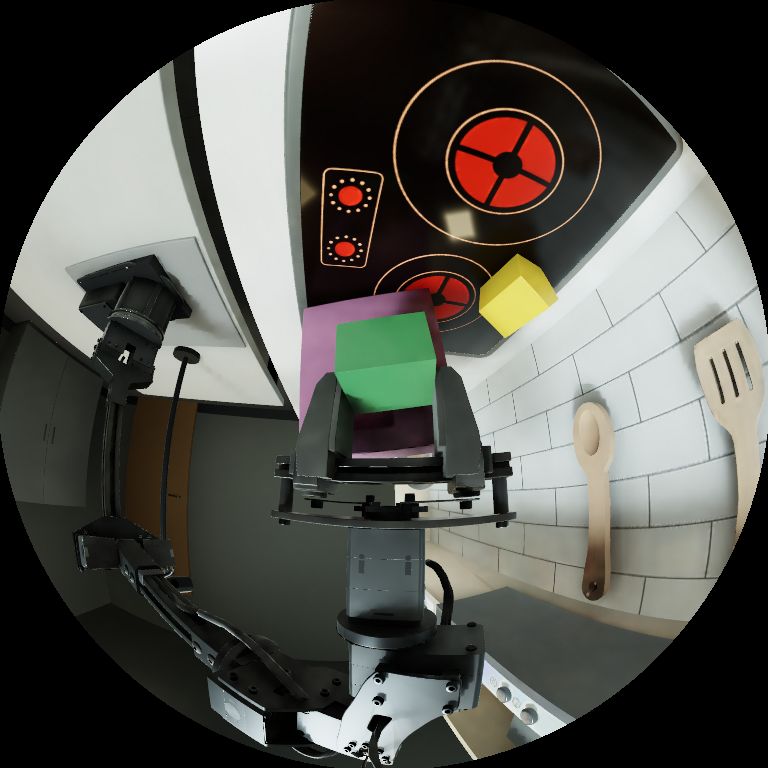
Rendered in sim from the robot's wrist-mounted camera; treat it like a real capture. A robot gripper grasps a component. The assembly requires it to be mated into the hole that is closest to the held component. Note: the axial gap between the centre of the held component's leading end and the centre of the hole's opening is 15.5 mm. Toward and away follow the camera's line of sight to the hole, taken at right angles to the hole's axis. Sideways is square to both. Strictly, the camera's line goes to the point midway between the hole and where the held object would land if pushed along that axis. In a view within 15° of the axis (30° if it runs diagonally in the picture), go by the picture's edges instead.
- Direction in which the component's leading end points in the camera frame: [0.13, 0.52, 0.84]

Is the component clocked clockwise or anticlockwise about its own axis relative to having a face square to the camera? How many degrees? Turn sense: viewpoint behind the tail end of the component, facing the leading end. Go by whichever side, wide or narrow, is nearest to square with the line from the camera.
Clockwise, 4.3 degrees
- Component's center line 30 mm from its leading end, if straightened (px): [384, 361]
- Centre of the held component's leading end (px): [391, 387]

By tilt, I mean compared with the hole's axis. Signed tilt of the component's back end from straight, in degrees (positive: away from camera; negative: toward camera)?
+9.5°

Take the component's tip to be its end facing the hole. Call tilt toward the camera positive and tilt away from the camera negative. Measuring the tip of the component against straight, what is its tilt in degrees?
+9.5°
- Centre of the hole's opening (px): [354, 404]
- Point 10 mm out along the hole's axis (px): [350, 398]
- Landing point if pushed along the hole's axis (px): [394, 396]

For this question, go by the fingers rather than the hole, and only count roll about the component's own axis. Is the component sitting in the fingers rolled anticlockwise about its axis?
Yes

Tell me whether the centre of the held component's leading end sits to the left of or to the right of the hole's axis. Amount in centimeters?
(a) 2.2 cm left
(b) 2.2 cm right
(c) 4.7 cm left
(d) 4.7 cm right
b

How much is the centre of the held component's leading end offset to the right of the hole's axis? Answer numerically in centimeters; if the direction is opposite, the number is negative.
2.2
